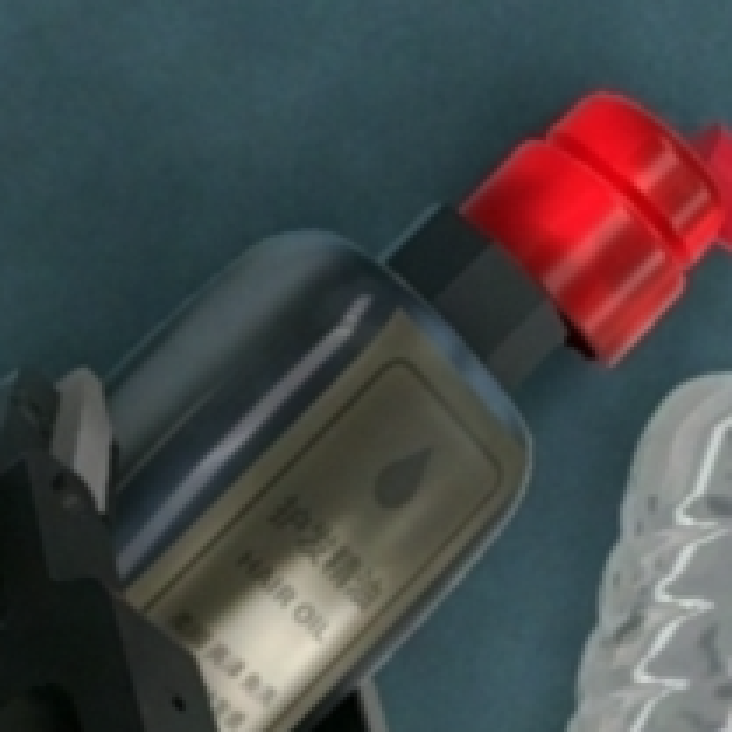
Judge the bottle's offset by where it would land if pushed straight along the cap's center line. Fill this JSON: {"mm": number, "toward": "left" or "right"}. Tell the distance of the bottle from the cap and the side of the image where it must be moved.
{"mm": 5.6, "toward": "right"}

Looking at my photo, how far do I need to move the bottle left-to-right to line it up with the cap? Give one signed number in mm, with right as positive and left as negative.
+5.6 mm

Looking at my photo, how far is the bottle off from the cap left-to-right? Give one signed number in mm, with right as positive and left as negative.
-5.6 mm

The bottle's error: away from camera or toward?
Toward the camera.

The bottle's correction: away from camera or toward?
Away from the camera.

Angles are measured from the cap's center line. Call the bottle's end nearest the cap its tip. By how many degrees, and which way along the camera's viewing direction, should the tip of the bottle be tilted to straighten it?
4° toward the camera
